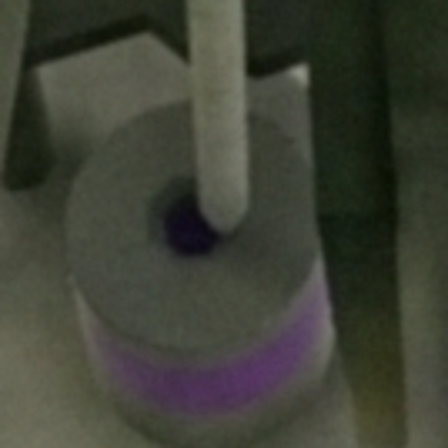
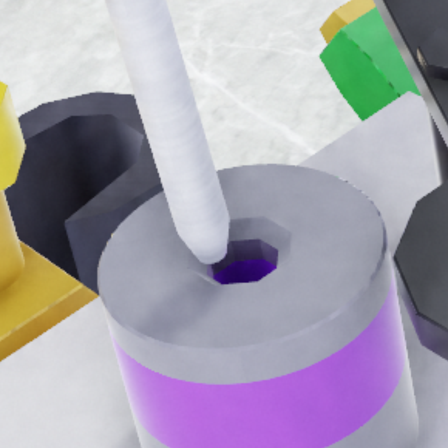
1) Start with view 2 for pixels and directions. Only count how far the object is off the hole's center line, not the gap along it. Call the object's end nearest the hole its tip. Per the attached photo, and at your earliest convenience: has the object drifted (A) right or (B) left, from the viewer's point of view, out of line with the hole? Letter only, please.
B
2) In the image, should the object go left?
No
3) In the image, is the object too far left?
Yes
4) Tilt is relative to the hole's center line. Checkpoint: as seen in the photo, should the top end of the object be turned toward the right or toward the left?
right
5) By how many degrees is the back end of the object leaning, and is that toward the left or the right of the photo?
3°, toward the left.
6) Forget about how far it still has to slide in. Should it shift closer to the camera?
No
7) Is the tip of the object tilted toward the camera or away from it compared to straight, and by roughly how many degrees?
Away from the camera, 2°
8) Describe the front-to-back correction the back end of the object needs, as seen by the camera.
Leaning away from the camera
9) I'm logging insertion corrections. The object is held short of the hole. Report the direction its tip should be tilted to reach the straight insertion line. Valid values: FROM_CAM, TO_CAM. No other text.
TO_CAM
